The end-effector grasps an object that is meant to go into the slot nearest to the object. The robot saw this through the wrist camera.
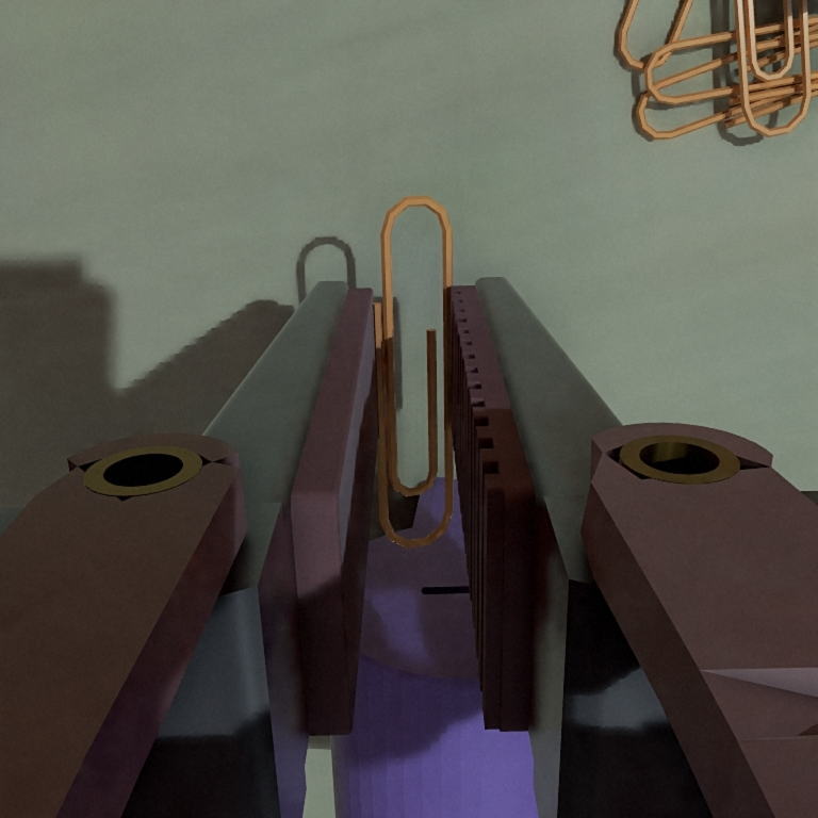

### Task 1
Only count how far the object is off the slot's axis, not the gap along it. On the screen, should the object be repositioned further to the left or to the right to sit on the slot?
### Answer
It should be repositioned further to the right.

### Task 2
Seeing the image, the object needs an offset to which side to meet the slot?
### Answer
The right

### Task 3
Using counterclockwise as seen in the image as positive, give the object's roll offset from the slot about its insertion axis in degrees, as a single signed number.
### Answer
14

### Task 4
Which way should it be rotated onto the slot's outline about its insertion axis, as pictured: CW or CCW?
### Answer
CW

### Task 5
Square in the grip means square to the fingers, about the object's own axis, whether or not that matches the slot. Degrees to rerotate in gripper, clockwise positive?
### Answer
+15°

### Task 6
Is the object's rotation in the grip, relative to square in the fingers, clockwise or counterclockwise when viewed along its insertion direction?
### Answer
Counterclockwise

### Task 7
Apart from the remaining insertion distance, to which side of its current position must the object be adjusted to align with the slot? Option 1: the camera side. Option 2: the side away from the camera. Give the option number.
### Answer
2
